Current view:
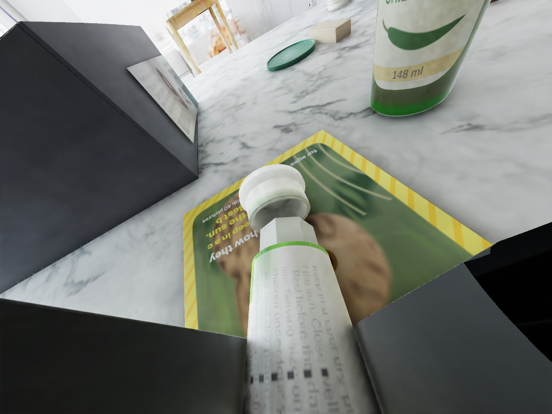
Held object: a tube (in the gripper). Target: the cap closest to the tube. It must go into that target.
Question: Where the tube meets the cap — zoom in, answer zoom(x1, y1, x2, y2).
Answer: zoom(160, 114, 460, 414)
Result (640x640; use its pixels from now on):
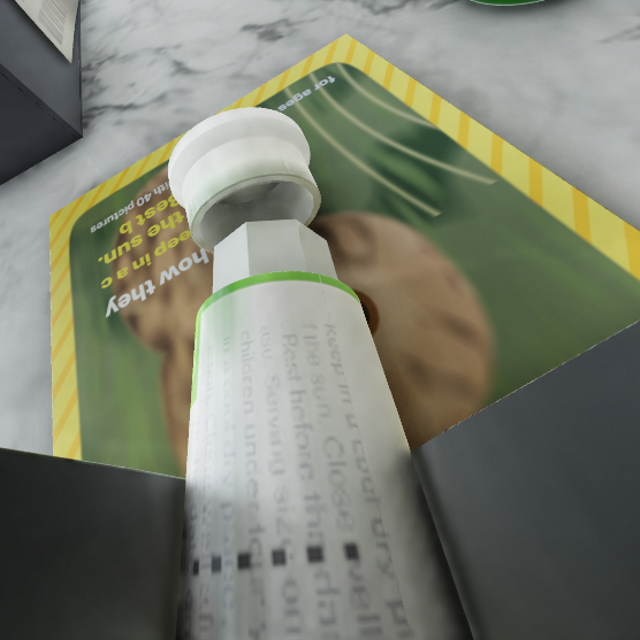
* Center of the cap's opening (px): [257, 220]
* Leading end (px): [270, 258]
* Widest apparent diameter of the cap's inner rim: 118 px
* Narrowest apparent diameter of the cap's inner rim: 63 px
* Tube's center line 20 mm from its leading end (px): [282, 355]
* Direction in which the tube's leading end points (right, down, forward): [-0.05, -0.66, 0.75]
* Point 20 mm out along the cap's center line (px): [287, 309]
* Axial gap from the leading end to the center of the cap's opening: 8 mm
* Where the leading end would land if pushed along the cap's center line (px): [259, 226]
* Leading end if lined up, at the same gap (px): [268, 253]
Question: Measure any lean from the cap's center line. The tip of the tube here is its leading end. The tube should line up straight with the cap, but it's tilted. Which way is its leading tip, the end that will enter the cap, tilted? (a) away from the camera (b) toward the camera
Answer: a
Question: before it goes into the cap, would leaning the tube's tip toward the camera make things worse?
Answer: no
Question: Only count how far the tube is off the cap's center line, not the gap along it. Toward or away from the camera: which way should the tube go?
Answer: Toward the camera
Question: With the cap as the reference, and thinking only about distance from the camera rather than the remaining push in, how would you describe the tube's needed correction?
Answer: Closer to the camera
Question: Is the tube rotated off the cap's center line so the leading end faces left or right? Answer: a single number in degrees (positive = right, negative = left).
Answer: 9
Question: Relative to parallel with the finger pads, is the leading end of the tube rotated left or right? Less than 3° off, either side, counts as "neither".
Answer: neither
